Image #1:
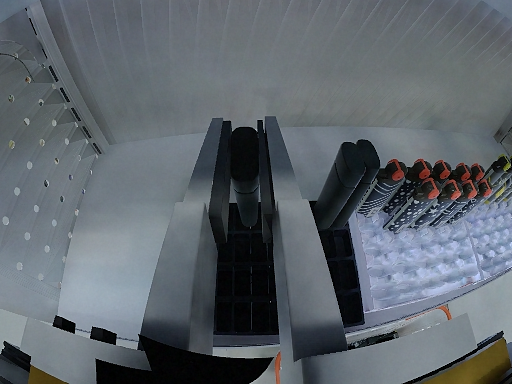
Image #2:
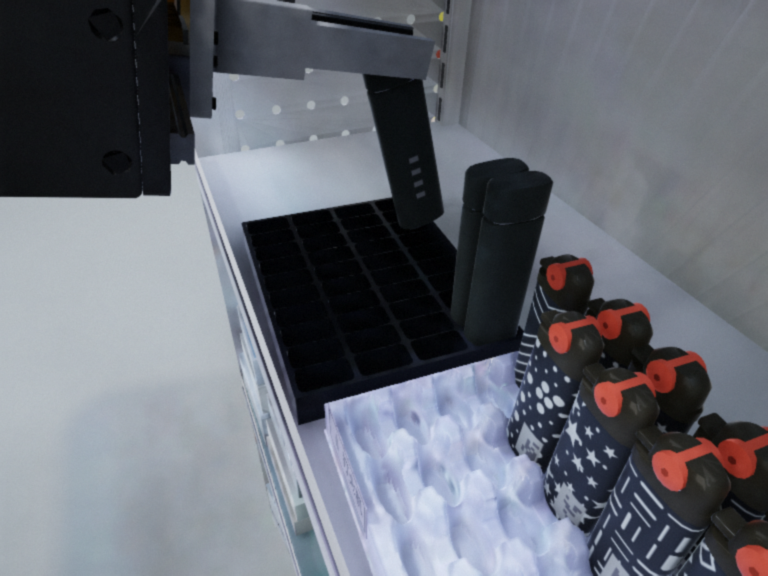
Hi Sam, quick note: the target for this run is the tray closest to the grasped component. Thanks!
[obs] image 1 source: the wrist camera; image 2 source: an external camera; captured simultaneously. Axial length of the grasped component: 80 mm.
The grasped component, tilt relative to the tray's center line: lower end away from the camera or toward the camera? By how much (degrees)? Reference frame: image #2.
7° away
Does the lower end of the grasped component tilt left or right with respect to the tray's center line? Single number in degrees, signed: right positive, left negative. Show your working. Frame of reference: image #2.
Lower end at (421, 218)
50 mm back along its center line: (401, 122)
If it were straight, that would be at (429, 114)
The difference has a component of 26.5 px left
At about 2.46 px/mm, that's 26.5 / 2.46 = 10.8 mm
Its rear end leans asin(10.8 / 50) = 12° that way, so its lower end points right
=> 12
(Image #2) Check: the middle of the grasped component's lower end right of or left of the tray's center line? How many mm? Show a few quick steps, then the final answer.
Lower end at (421, 218), tray at (425, 244)
Gap along the axis ≈ 15.3 mm
Pushed straight in, it lands at (419, 245)
Its miss has a component of 5.9 px left
Scale that way ≈ 2.06 px/mm
Offset = 5.9 / 2.06 = 2.9 mm
=> 2.9 mm left
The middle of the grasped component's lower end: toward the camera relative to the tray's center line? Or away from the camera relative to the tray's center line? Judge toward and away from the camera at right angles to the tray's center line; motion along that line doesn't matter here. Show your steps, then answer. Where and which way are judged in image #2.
Image #2: lower end at (421, 218), tray at (425, 244)
Image #1: lower end at (249, 210), tray at (250, 217)
Let g be the gap along the axis, d the offset away from image #2's camera, and s the offset to the right in image #2
s ≈ -2.9 mm
In image #2 it looks 11.9 mm out along the axis: 0.83 g + 0.56 d = 11.9
In image #1 it looks -0.4 mm across the axis (right is positive): -0.87 d + 0.5 s = -0.4
Solving: g = 15.2 mm, d = -1.2 mm
=> Toward
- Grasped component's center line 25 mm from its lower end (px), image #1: (248, 199)
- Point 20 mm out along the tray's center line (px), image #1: (249, 202)
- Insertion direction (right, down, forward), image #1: [0.02, 0.55, 0.83]
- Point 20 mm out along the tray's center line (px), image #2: (428, 209)
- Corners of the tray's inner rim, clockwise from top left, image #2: (372, 201), (408, 195), (493, 299), (448, 310)
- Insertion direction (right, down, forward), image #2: [-0.02, 0.78, 0.63]
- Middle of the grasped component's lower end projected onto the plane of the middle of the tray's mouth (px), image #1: (250, 221)
